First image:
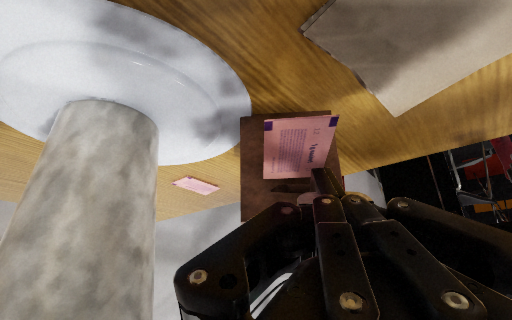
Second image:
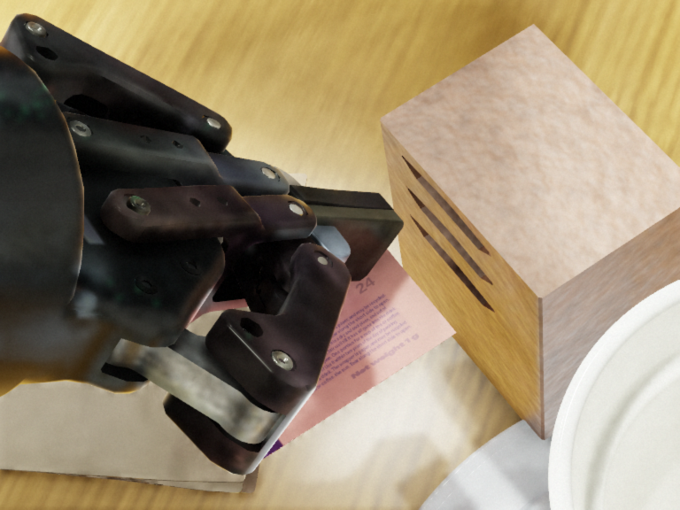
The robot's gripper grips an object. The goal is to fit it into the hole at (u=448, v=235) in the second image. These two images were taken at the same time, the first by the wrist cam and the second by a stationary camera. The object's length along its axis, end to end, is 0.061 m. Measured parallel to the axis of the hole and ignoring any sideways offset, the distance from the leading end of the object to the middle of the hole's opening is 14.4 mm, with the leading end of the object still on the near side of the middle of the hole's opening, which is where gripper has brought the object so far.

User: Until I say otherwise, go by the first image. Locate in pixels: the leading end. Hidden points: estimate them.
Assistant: [292, 177]

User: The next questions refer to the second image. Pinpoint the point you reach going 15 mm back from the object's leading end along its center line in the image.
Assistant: [369, 316]

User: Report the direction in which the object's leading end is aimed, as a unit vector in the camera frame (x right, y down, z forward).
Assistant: [0.82, -0.55, 0.14]

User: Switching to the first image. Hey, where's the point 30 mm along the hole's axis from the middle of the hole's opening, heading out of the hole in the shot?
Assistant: [304, 171]

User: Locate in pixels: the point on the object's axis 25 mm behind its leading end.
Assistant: [295, 158]

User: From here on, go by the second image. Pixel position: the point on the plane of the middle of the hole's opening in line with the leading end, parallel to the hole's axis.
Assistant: [462, 255]

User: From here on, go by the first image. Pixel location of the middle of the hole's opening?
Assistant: [299, 188]

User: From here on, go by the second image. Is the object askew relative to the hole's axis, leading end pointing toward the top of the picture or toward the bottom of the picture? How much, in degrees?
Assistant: Up, 1 degree

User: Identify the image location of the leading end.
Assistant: [417, 284]

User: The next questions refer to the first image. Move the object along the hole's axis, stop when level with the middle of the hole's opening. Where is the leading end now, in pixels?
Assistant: [290, 185]

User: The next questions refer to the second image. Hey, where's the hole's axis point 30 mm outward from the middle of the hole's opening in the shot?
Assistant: [353, 296]

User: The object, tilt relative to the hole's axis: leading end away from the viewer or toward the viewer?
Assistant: Toward

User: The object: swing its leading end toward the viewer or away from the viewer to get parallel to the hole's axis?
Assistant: Away

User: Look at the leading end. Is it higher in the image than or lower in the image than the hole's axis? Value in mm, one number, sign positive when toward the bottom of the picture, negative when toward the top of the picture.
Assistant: 6.2

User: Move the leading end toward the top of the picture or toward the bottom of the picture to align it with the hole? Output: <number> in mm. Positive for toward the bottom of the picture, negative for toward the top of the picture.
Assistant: -6.2
